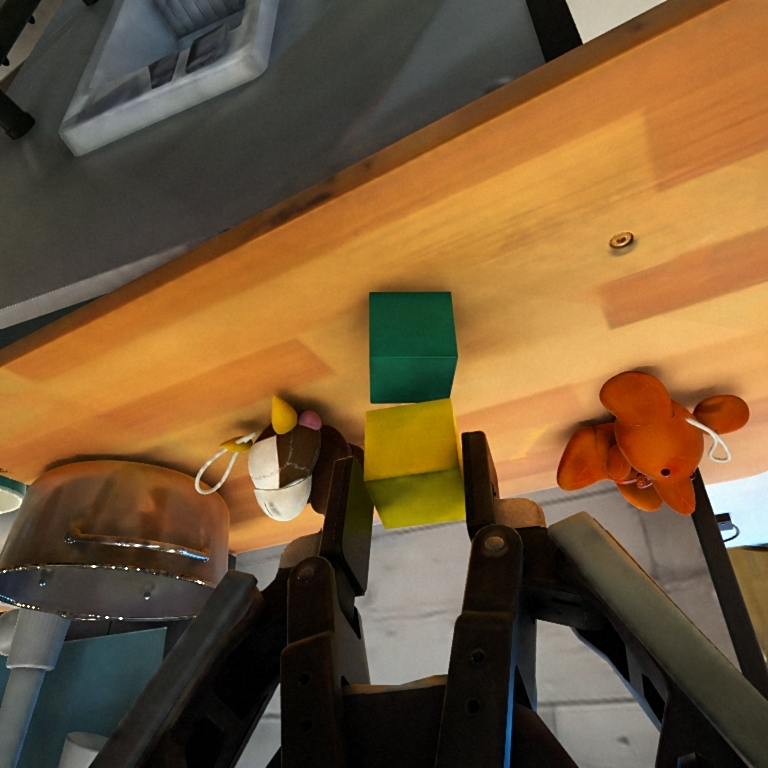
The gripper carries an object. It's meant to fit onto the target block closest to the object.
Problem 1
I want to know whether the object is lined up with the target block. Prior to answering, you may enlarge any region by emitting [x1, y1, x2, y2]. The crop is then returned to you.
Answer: [290, 280, 570, 560]
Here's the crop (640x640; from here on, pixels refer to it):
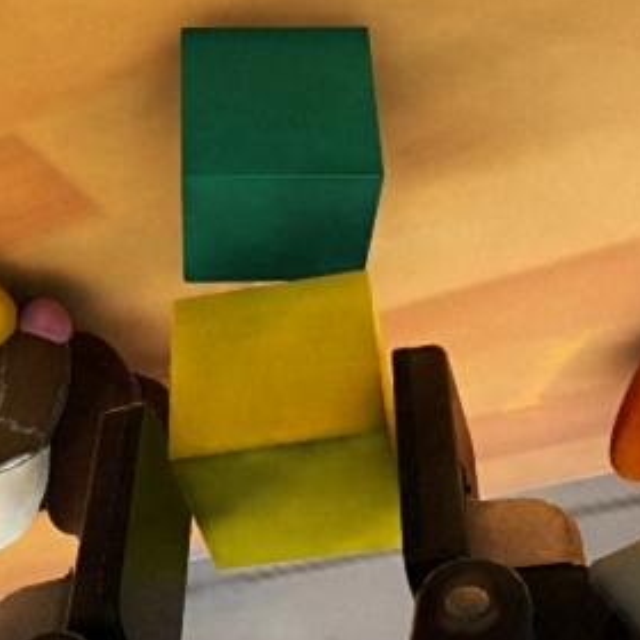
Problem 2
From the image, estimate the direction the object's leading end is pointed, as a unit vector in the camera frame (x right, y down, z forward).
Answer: [-0.01, -0.71, 0.71]
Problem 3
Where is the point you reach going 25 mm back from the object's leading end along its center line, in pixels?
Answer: [294, 482]
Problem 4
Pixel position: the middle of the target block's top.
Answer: [278, 234]
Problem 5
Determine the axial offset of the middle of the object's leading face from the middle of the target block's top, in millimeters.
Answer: 13.1 mm
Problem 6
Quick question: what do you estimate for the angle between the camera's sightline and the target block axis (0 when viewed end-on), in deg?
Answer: 57 degrees
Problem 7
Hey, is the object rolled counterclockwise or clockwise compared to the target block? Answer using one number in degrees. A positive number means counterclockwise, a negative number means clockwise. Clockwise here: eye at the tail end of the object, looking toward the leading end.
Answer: +13
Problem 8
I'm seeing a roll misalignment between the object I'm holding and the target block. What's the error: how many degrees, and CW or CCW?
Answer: 13° CCW
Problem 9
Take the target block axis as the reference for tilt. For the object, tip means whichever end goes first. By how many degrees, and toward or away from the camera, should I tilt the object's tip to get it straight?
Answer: 12 degrees, toward the camera.
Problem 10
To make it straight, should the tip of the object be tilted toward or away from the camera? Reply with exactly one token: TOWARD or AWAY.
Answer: TOWARD
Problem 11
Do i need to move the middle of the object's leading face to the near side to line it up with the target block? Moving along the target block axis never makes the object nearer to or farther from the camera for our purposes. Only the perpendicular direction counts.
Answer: Yes
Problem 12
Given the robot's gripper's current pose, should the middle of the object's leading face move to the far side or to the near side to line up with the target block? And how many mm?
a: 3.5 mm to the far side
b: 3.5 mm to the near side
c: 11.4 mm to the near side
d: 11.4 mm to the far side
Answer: c
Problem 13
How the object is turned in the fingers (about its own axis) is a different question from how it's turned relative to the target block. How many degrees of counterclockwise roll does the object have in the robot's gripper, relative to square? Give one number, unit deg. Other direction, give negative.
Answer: -5
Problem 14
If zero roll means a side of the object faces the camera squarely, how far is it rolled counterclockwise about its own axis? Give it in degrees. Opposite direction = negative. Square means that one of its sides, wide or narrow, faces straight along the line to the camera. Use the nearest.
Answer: +8
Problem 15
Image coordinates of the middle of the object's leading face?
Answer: [286, 345]
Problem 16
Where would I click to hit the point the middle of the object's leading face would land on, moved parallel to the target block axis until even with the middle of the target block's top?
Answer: [282, 273]
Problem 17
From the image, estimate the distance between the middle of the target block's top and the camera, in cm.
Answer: 19.9 cm
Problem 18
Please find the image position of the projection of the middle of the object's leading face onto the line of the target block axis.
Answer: [282, 308]
